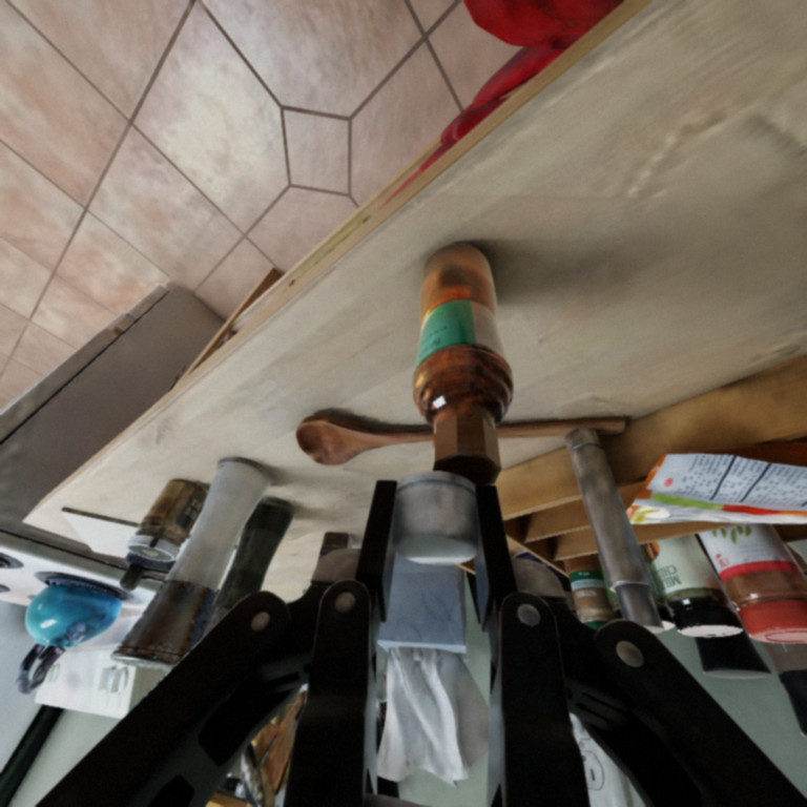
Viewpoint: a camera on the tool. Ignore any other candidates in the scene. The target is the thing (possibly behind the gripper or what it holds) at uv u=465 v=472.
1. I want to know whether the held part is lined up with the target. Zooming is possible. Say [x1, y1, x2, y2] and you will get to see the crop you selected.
[340, 450, 550, 660]
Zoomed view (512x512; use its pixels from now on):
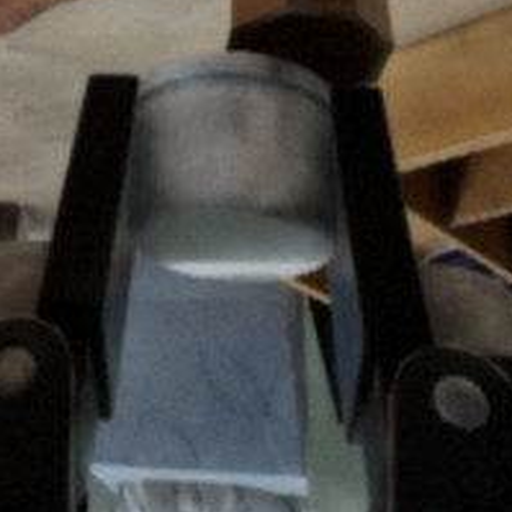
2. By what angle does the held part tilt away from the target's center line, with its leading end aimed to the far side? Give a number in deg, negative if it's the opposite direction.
-1.0
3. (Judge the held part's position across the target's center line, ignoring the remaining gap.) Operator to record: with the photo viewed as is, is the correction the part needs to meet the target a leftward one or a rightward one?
Rightward
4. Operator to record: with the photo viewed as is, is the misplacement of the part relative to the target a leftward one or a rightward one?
Leftward
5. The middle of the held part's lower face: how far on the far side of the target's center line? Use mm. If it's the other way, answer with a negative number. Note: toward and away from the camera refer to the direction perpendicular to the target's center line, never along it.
5
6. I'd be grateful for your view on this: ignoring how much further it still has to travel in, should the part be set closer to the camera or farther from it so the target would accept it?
closer
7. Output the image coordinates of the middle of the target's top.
(305, 56)
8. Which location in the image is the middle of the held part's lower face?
(233, 105)
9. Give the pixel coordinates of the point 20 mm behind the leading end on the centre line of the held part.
(230, 246)
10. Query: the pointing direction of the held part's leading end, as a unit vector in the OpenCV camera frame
[0.08, -0.73, 0.68]
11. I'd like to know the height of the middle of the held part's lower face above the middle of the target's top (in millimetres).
5 mm
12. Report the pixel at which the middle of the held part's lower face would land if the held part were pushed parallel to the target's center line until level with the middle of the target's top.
(234, 75)
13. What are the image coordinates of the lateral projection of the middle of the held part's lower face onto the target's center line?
(307, 87)
